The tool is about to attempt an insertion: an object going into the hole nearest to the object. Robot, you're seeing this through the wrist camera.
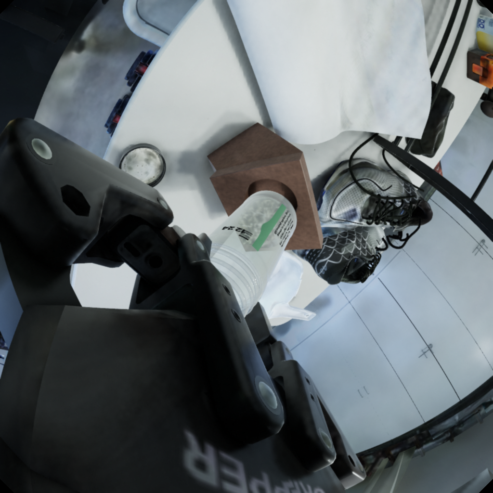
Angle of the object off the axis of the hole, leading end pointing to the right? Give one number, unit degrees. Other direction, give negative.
7
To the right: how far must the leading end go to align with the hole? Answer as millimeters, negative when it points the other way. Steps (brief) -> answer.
Leading end at (269, 216), hole at (270, 202)
Gap along the axis ≈ 18.1 mm
Pushed straight in, it lands at (274, 204)
Its miss has a component of 4.7 px to the right
Scale that way ≈ 1.1 px/mm
Offset = 4.7 / 1.1 = 4.3 mm
So: -4.3
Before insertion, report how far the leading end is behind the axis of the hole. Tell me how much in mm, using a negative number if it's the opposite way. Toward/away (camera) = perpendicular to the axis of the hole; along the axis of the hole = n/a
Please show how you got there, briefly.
Leading end at (269, 216), hole at (270, 202)
Gap along the axis ≈ 18.1 mm
Pushed straight in, it lands at (274, 204)
Its miss has a component of 0.1 px away from the viewer
Scale that way ≈ 0.88 px/mm
Offset = 0.1 / 0.88 = 0.1 mm
So: 0.1
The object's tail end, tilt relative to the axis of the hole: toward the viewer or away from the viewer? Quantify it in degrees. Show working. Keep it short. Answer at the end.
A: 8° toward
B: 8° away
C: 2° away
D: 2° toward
If it were straight, the object would be seen about 40° from end-on
It's seen about 32° from end-on
Its tail end leans 40 - 32 = 8° toward the viewer, so its leading end points away from the viewer
So: A
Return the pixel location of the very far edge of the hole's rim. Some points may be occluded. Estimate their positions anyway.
(262, 221)
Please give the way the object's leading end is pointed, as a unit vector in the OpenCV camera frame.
[0.39, -0.52, 0.76]
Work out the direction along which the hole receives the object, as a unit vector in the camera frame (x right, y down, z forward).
[0.32, -0.68, 0.66]
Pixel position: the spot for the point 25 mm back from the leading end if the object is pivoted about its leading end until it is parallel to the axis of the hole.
(261, 235)
